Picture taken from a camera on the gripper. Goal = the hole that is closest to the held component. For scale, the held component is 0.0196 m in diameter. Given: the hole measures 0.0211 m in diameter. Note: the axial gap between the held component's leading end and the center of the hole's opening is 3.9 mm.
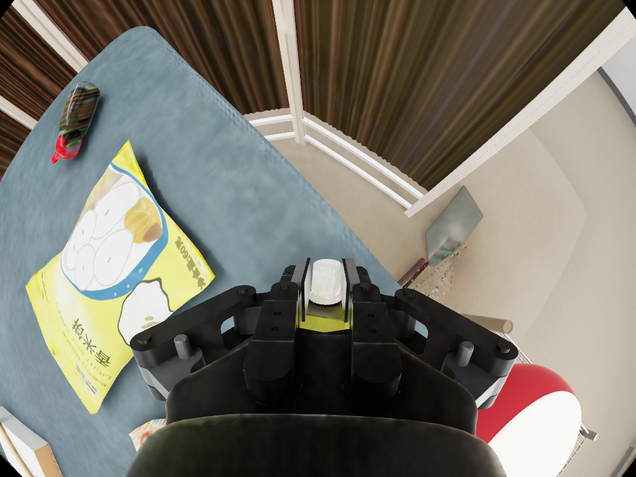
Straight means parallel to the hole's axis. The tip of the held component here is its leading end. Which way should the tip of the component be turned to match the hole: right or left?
Left
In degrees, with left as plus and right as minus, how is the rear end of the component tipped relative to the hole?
+5°
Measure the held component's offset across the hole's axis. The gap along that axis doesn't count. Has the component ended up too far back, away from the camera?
No
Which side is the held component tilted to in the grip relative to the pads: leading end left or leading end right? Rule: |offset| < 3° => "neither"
neither
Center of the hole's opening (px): [324, 300]
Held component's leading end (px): [325, 298]
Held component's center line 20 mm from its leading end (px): [326, 266]
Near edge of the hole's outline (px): [323, 306]
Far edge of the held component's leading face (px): [326, 292]
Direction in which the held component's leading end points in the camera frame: [-0.02, 0.98, 0.19]
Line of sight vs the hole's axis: 70°
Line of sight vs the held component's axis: 66°
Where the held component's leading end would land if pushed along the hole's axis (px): [324, 304]
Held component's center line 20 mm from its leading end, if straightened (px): [329, 266]
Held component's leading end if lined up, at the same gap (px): [325, 294]
